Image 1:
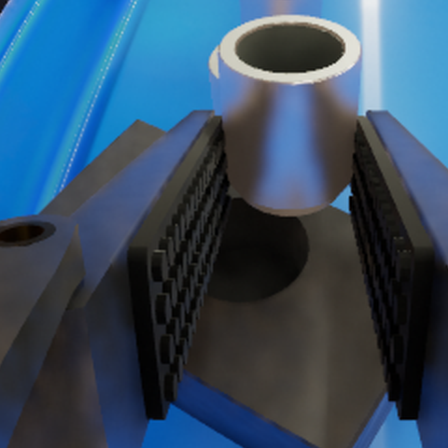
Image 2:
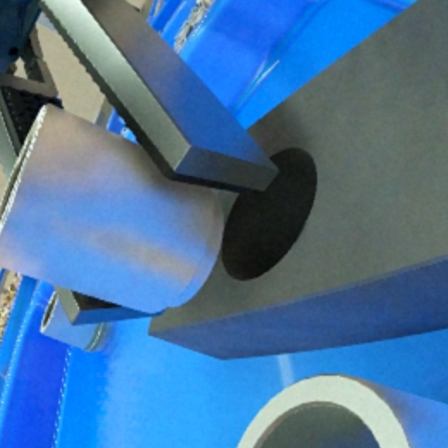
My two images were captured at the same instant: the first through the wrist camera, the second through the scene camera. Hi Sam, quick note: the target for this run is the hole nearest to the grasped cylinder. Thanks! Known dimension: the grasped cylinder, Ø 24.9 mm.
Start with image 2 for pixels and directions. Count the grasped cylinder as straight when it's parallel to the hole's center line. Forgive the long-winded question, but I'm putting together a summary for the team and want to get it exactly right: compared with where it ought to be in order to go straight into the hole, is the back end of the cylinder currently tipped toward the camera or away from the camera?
Toward

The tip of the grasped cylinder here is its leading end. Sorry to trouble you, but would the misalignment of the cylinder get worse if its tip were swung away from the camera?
Yes

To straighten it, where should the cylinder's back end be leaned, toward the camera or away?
It should be leaned away from the camera.

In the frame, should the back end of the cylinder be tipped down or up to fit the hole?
up

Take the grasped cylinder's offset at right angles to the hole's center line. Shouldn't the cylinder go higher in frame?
Yes
